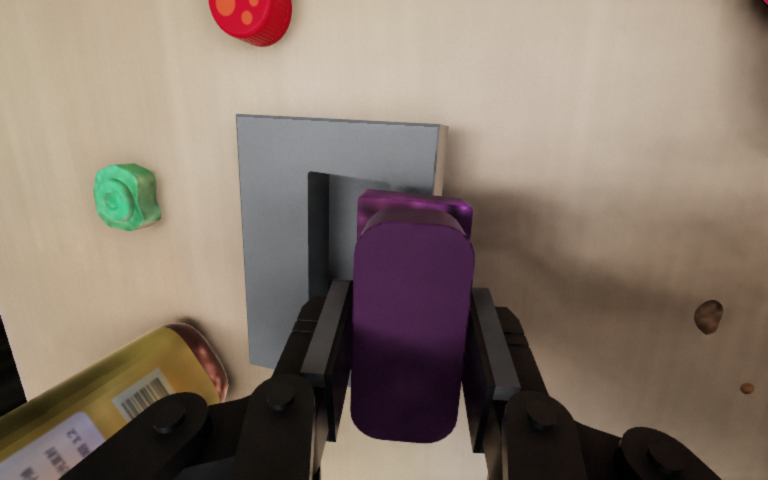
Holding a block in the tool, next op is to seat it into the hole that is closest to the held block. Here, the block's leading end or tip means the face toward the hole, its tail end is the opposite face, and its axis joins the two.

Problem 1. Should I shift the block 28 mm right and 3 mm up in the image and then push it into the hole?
No. That move goes the wrong way. Tilt the block's tail end 11° left, pivoting on its leading end. Move the block 28 mm left and 3 mm up in the image. Then slide it straight in.
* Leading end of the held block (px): x=408, y=288
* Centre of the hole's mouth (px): x=345, y=259
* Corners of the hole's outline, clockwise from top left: x=307, y=171, x=390, y=178, x=381, y=341, x=308, y=326
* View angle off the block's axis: 22°
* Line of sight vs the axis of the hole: 28°
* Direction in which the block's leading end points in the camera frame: [0.07, -0.26, 0.96]
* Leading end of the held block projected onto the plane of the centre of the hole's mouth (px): x=416, y=272
